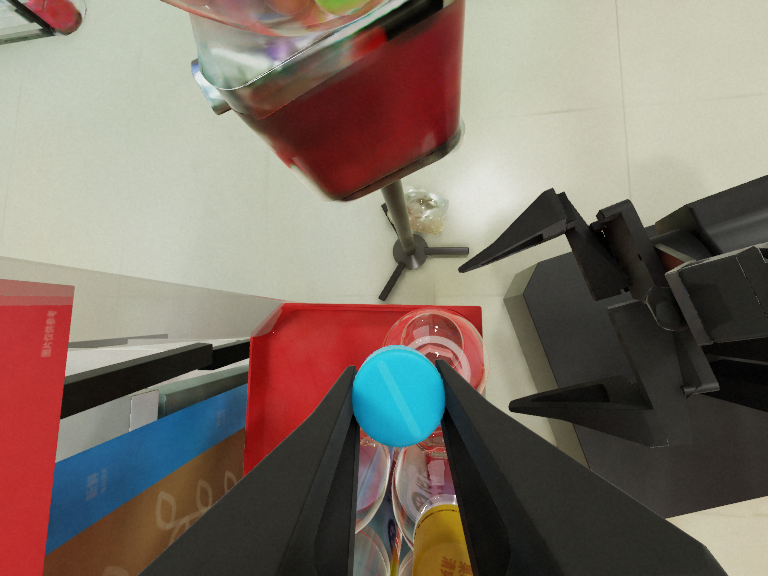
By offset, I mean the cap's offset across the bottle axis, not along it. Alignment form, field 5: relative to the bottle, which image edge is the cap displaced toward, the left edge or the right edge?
Left edge

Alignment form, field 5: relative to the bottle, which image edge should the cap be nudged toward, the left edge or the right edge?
Right edge

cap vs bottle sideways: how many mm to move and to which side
13.3 mm, right

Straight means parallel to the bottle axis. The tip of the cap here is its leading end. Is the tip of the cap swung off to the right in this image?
No.

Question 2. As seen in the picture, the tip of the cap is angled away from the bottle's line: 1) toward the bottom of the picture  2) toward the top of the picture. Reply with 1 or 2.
1

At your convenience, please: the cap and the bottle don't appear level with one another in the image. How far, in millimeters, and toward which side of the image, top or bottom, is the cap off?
Toward the bottom, 1.2 mm

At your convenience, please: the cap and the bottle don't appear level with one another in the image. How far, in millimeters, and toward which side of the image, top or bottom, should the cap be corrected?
Toward the top, 1.2 mm

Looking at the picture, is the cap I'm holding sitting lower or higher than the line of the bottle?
lower
